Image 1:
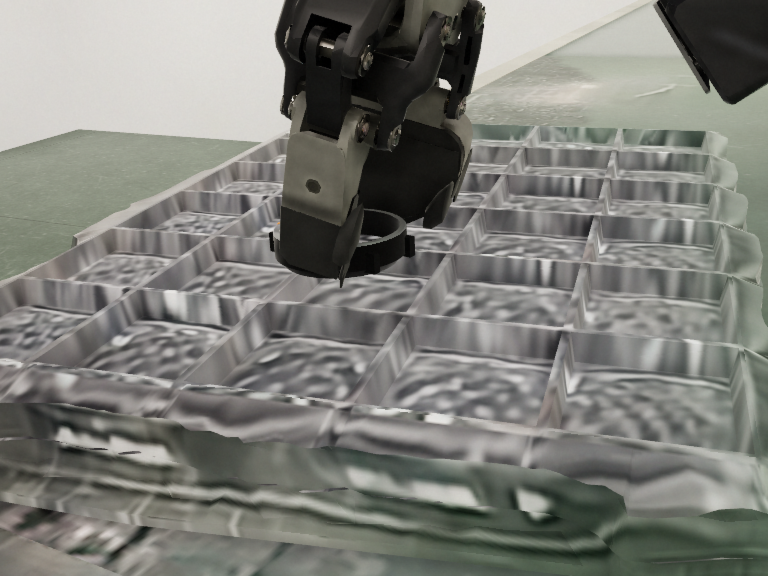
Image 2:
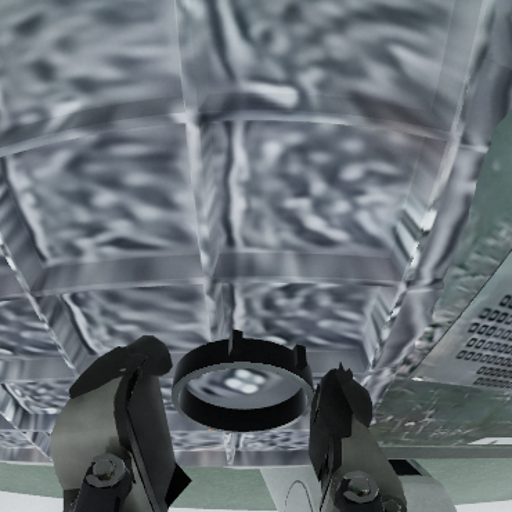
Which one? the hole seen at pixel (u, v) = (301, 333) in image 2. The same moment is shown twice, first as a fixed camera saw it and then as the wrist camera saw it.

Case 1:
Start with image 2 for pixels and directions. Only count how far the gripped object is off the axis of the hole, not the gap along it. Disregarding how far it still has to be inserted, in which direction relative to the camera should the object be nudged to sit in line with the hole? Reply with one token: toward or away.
away

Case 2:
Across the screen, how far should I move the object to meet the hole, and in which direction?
22.3 mm to the right

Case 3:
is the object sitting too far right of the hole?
no

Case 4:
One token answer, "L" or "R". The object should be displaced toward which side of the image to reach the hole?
R
